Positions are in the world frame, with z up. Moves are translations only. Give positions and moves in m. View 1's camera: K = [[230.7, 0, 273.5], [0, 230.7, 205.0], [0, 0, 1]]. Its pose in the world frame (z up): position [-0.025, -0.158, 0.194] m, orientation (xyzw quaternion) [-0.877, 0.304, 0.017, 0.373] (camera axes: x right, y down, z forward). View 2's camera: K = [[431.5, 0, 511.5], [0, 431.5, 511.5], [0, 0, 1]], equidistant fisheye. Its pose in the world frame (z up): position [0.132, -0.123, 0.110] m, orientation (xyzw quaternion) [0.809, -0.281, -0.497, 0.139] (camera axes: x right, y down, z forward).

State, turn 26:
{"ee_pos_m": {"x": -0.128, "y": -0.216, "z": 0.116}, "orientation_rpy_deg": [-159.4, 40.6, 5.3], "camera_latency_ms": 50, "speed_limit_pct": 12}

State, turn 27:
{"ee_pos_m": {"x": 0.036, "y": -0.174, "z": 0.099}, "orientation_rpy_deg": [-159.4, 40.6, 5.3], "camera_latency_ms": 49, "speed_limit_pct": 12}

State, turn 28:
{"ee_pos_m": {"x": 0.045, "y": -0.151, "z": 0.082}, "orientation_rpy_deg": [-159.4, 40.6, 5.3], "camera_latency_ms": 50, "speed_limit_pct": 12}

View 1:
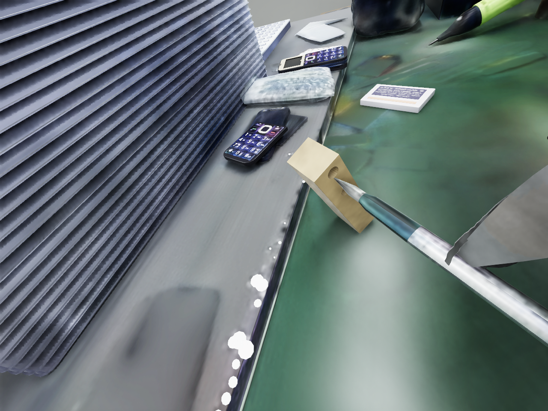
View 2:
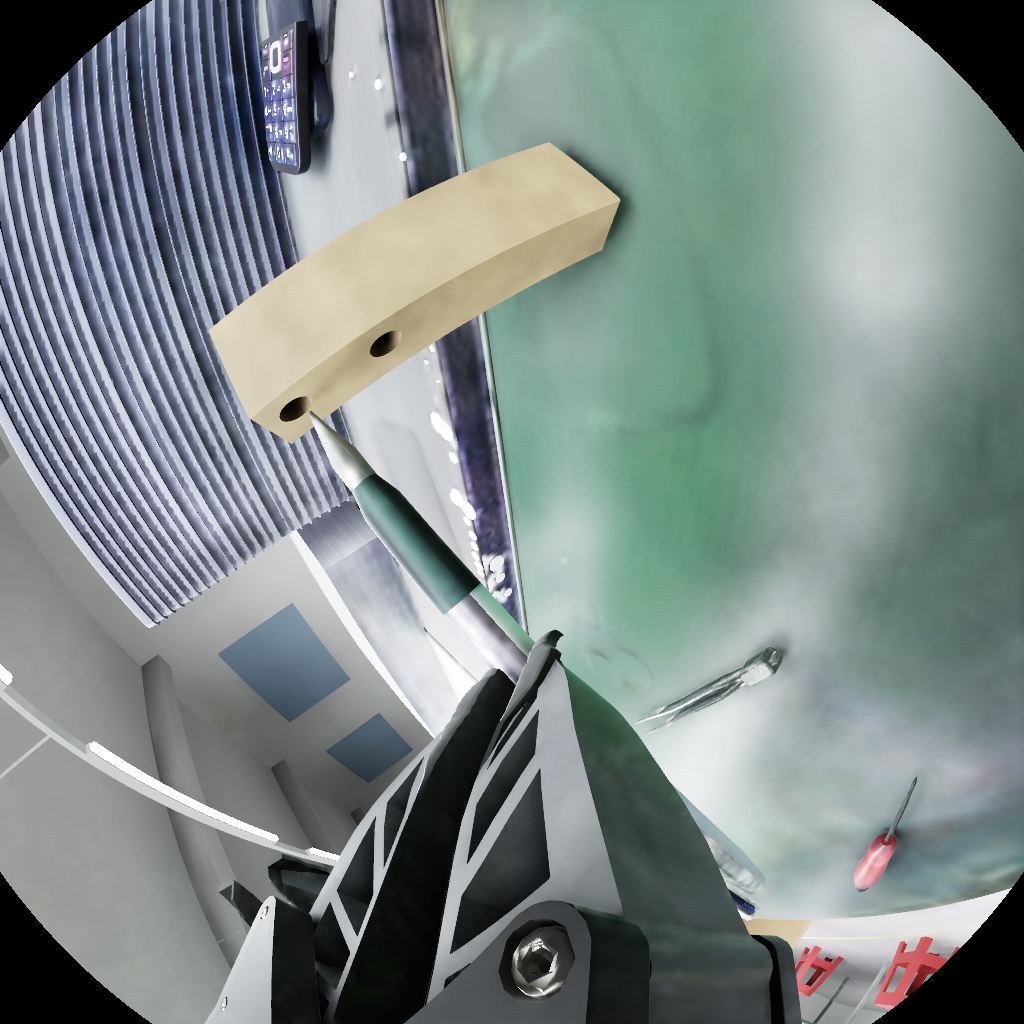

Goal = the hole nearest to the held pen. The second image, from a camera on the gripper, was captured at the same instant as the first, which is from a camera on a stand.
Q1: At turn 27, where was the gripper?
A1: {"x": 0.036, "y": -0.174, "z": 0.099}
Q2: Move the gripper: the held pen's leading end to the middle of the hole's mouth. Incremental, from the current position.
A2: {"x": 0.001, "y": 0.002, "z": 0.003}
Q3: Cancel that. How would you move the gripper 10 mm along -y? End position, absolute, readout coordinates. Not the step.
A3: {"x": 0.045, "y": -0.161, "z": 0.082}
